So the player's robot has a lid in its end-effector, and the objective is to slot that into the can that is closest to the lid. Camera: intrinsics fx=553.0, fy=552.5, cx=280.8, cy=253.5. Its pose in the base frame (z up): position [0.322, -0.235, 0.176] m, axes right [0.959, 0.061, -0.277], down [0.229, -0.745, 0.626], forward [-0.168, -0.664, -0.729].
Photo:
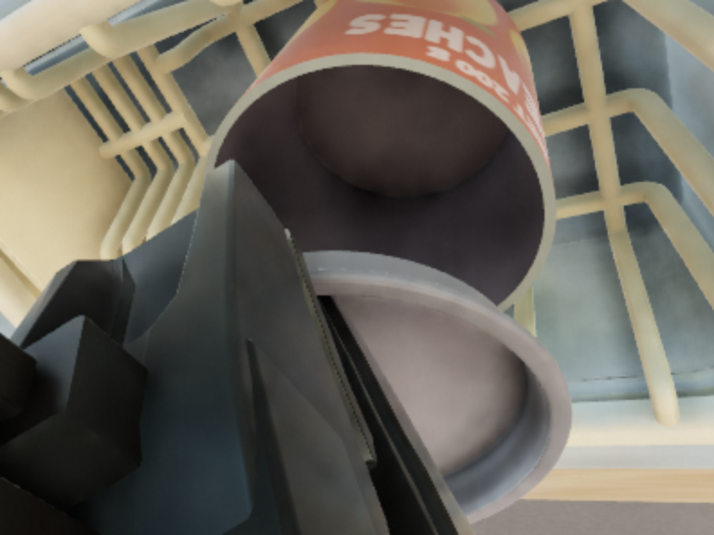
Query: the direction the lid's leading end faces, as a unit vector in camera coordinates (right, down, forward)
[0.07, -0.63, 0.77]
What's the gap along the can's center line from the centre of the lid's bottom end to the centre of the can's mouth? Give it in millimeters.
29.5 mm
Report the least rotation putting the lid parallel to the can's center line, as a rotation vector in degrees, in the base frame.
[2, -12, 0]
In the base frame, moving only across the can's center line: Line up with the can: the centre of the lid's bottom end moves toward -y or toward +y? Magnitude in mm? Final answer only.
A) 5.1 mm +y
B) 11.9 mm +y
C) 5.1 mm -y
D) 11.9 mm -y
B
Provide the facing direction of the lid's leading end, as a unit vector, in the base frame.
[-0.21, -0.04, -0.98]
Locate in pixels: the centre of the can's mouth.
x=364, y=225
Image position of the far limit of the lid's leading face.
x=308, y=488
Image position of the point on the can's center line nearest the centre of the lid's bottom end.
x=330, y=344
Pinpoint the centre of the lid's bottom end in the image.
x=332, y=395
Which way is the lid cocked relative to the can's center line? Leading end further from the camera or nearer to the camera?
Further
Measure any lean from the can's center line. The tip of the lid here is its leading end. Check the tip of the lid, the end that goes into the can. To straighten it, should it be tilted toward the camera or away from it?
Toward the camera
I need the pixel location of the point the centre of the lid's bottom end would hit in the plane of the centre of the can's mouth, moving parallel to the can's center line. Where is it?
x=364, y=274
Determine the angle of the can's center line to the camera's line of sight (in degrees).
38°
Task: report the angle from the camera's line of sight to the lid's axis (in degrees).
53°
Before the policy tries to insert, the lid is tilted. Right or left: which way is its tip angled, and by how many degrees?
Left, 12 degrees
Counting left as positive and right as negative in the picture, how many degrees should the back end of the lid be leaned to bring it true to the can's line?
12°
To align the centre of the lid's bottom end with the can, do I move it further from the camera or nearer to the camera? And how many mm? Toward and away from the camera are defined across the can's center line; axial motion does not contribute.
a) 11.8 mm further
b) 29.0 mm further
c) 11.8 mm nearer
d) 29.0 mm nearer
c
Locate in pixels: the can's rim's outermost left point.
x=211, y=185
